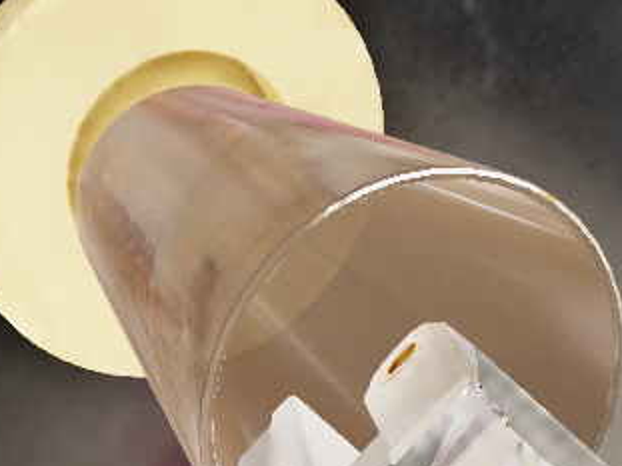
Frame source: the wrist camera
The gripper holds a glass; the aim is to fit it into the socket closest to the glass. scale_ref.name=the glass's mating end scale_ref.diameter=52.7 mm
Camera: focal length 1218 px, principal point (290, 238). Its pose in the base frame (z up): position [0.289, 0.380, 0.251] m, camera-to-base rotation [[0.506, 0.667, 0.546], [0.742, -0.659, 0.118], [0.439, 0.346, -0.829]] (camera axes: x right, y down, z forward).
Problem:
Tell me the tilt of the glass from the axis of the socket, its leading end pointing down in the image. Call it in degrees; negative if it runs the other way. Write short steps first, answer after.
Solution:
Leading end at (190, 200)
50 mm back along its center line: (270, 267)
If it were straight, that would be at (291, 287)
The difference has a component of 23.2 px up in the image
At about 4.99 px/mm, that's 23.2 / 4.99 = 4.6 mm
Its rear end leans asin(4.6 / 50) = 5° that way, so its leading end points down in the image
Answer: 5
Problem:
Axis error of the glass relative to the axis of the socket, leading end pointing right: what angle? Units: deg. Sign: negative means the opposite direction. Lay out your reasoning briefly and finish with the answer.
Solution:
Leading end at (190, 200)
50 mm back along its center line: (270, 267)
If it were straight, that would be at (291, 287)
The difference has a component of 20.3 px left
At about 5.04 px/mm, that's 20.3 / 5.04 = 4.0 mm
Its rear end leans asin(4.0 / 50) = 5° that way, so its leading end points right
Answer: 5
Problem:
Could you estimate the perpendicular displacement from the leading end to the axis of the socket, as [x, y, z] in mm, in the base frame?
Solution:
[-3.9, 3.7, 0.0]
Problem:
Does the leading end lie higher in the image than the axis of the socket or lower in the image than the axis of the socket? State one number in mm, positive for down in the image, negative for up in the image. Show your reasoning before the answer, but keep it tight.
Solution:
Leading end at (190, 200), socket at (186, 170)
Gap along the axis ≈ 4.1 mm
Pushed straight in, it lands at (183, 194)
Its miss has a component of 22.6 px down in the image
Scale that way ≈ 4.28 px/mm
Offset = 22.6 / 4.28 = 5.3 mm
Answer: 5.3
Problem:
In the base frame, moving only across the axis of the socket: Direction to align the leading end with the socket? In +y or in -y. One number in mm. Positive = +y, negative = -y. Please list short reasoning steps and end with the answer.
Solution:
Move right ≈ 0.9 mm, along [0.56, 0.83, 0.00]
Move down in the image ≈ -5.3 mm, along [0.83, -0.56, 0.00]
y: 0.9 × 0.83 + -5.3 × -0.56 = 3.7 mm
Answer: 3.7
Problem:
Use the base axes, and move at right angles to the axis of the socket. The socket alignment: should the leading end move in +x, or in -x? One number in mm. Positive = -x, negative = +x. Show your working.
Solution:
Move right ≈ 0.9 mm, along [0.56, 0.83, 0.00]
Move down in the image ≈ -5.3 mm, along [0.83, -0.56, 0.00]
x: 0.9 × 0.56 + -5.3 × 0.83 = -3.9 mm
Answer: 3.9
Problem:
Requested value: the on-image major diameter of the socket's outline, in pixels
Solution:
245 px
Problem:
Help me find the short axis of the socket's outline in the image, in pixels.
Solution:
216 px
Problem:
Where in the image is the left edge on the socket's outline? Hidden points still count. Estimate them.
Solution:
(66, 189)
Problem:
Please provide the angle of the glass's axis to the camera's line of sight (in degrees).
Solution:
22 degrees
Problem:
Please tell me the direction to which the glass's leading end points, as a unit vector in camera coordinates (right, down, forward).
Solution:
[-0.36, -0.27, 0.89]
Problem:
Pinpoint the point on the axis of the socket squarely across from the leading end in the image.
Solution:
(193, 176)
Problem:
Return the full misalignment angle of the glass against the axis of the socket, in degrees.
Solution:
7 degrees
